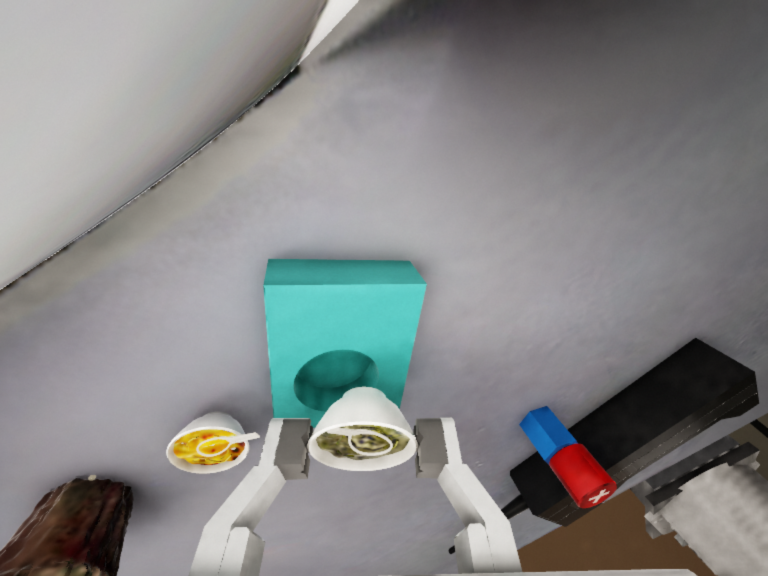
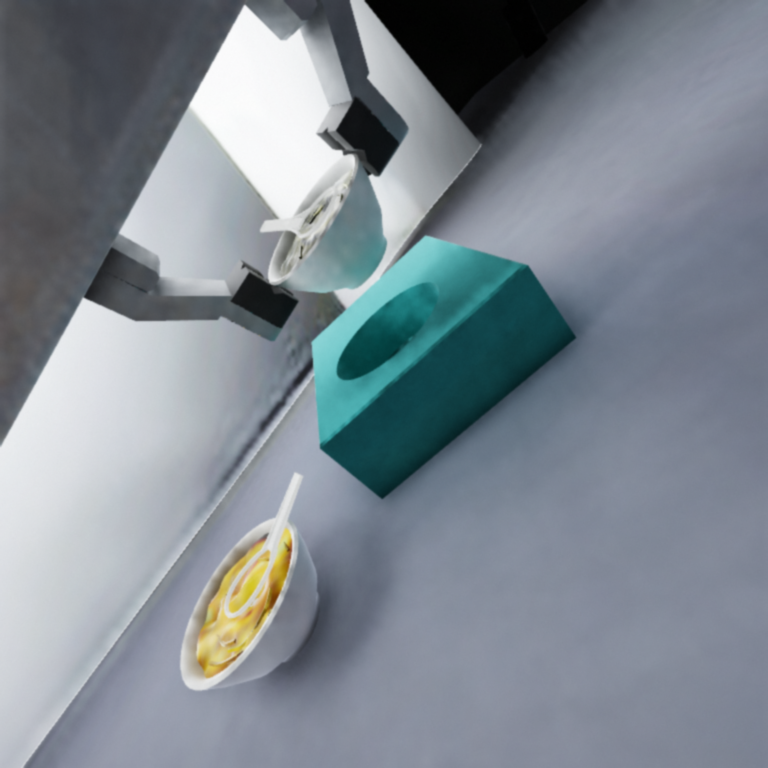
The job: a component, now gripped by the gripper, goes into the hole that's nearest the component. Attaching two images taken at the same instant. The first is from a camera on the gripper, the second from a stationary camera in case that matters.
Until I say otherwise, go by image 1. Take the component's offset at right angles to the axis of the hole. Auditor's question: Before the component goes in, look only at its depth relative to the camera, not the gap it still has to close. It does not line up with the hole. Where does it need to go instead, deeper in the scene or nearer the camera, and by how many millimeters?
Deeper in the scene, 5.3 mm
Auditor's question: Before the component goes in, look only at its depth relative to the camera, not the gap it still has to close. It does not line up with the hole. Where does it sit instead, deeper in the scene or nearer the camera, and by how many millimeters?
Nearer the camera, 5.3 mm
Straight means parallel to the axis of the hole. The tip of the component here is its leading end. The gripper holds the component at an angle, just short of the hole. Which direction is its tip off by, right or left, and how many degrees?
Right, 12.9 degrees
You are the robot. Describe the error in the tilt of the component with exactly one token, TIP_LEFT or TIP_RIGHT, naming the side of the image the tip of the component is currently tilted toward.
TIP_RIGHT
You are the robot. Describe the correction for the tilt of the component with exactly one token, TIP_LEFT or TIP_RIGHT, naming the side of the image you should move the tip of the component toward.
TIP_LEFT
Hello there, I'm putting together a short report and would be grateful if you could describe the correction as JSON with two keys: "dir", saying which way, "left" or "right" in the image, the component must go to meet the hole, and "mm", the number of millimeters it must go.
{"dir": "left", "mm": 10.7}
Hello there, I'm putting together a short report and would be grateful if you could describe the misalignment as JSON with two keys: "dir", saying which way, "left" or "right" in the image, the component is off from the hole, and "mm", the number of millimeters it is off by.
{"dir": "right", "mm": 10.7}
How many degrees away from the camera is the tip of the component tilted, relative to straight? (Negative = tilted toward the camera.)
-8.2°
